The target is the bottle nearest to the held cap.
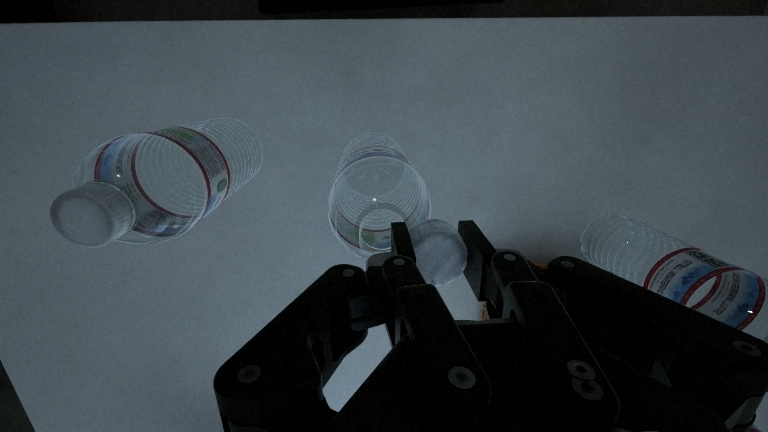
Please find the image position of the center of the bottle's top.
(382, 230)
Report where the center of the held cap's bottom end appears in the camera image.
(431, 245)
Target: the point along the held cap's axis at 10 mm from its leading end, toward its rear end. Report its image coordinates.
(435, 255)
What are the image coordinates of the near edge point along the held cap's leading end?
(424, 219)
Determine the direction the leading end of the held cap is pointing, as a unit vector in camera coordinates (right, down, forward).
[-0.05, -0.35, 0.93]
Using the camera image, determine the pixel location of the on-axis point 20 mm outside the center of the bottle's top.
(384, 246)
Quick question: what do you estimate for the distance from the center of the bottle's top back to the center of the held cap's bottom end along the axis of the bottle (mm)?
18.4 mm
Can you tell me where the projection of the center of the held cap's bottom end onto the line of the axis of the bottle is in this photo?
(384, 244)
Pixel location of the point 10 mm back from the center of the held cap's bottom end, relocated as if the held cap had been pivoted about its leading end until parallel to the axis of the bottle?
(436, 255)
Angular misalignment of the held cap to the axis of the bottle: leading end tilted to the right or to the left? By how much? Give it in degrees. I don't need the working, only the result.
right, 0.4°
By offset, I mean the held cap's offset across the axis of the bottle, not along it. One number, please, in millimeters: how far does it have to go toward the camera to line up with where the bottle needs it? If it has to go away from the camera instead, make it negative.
+7.5 mm
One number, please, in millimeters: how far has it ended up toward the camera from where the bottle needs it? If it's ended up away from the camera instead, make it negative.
-7.5 mm
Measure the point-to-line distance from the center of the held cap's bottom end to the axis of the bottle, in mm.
22.9 mm
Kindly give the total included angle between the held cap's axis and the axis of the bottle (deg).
0.9°
